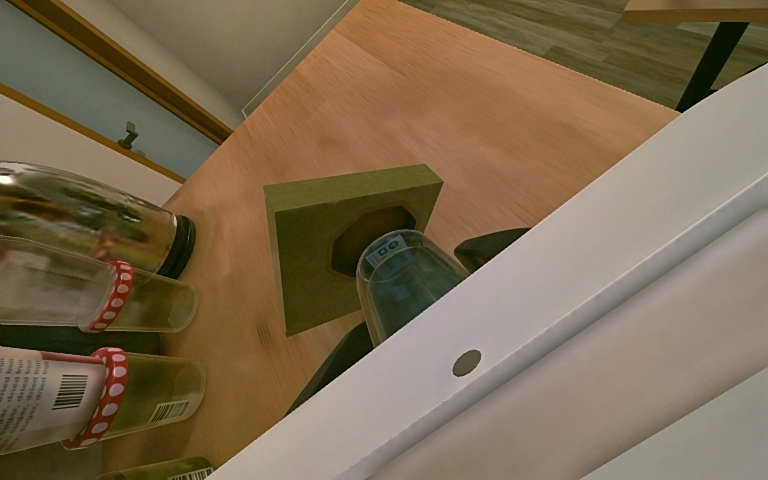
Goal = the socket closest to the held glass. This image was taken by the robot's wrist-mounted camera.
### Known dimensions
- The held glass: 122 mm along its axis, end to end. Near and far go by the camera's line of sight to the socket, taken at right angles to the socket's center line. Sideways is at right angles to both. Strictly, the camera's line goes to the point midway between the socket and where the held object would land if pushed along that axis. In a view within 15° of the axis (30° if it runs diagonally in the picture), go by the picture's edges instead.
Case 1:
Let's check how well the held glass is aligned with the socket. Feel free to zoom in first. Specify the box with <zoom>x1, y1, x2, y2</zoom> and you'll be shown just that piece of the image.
<zoom>280, 150, 440, 310</zoom>
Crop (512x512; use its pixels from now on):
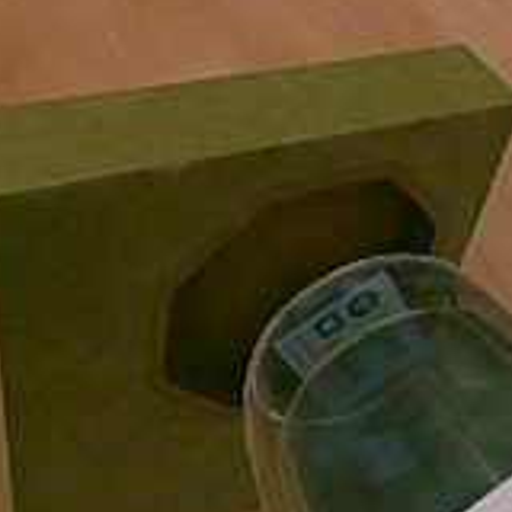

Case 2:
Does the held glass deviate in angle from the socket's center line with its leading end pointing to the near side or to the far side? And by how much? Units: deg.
Far side, 5°

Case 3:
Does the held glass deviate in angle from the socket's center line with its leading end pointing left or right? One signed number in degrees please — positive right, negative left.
1

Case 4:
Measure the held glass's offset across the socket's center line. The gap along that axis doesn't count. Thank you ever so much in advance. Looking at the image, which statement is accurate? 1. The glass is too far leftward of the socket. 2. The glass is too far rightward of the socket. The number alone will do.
2

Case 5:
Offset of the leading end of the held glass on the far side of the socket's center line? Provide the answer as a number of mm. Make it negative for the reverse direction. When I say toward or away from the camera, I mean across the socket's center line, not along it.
15.9

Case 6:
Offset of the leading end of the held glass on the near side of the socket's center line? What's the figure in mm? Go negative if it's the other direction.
-15.9

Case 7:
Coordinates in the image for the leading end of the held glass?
(352, 342)

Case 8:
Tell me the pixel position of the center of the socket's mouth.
(304, 301)

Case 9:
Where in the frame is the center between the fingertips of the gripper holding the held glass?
(437, 461)

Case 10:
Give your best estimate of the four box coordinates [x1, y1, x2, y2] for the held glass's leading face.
[243, 250, 453, 424]

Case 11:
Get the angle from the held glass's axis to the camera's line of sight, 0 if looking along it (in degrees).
55°

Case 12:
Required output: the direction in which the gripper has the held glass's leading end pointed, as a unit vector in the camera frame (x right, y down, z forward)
[-0.44, -0.64, 0.62]

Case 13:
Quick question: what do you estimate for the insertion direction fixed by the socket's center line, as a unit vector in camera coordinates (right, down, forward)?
[-0.48, -0.68, 0.56]

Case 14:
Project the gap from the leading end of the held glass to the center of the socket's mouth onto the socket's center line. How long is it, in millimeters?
4.3 mm

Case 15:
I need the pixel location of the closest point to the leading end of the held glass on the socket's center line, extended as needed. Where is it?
(315, 316)

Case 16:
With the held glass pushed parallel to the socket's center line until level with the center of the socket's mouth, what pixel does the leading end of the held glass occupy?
(342, 327)
